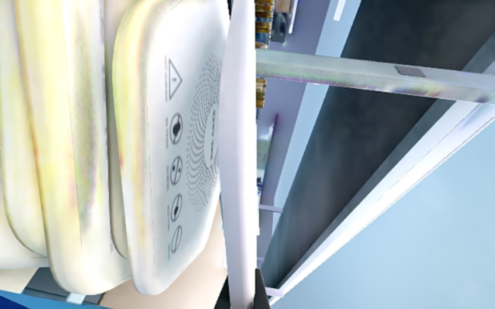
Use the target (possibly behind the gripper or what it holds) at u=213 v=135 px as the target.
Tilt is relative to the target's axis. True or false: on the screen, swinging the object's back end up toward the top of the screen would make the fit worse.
True
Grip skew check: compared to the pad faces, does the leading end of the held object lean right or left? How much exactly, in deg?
90 deg left
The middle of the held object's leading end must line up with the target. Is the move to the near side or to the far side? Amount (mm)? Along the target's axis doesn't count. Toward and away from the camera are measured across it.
Unclear from this view: probably between 3 mm to the near side and 15 mm to the far side. I'd look again from closer, or from another side.
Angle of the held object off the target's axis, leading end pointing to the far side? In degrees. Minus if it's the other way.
-1
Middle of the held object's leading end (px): (244, 160)
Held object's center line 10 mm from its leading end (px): (255, 160)
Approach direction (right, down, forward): [-0.99, -0.13, 0.05]
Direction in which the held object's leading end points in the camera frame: [-1.00, 0.01, 0.05]
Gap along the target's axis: 34 mm
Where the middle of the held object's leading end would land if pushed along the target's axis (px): (208, 155)
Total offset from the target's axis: 21 mm
